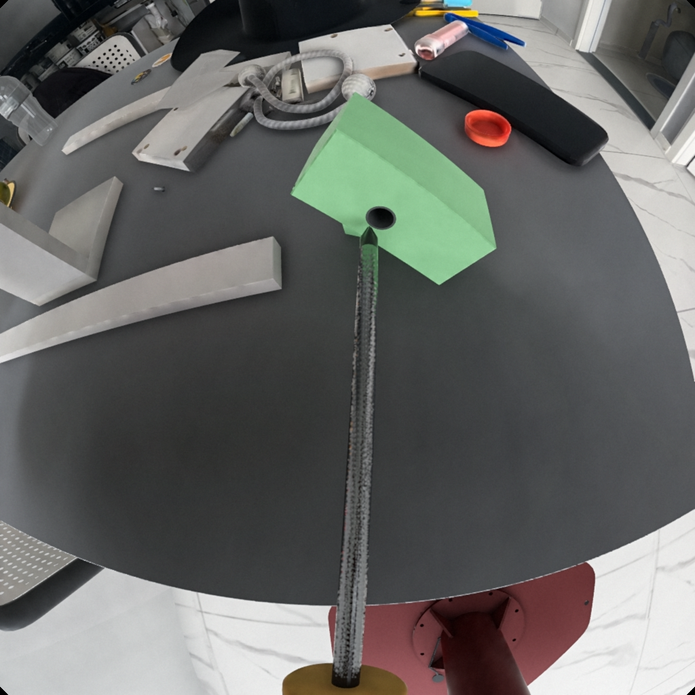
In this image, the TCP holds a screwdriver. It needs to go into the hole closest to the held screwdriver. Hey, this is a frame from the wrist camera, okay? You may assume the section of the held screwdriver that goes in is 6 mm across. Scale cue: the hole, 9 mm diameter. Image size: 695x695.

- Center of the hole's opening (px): x=380, y=218
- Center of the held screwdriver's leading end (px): x=369, y=227
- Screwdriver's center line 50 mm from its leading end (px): x=364, y=354
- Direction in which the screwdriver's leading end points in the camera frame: [0.06, -0.86, 0.50]
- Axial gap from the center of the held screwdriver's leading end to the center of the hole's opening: 2.7 mm
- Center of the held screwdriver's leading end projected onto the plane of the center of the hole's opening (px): x=370, y=222
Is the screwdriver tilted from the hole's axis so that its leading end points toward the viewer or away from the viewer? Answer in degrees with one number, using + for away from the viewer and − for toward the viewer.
1
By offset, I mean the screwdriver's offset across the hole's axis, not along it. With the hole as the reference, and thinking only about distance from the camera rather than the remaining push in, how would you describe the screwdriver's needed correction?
Closer to the camera
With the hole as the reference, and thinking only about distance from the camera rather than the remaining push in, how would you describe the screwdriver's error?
Further from the camera than the target
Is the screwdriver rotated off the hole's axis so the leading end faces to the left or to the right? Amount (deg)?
Left, 5 degrees
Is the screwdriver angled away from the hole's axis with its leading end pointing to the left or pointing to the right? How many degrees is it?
Left, 5 degrees
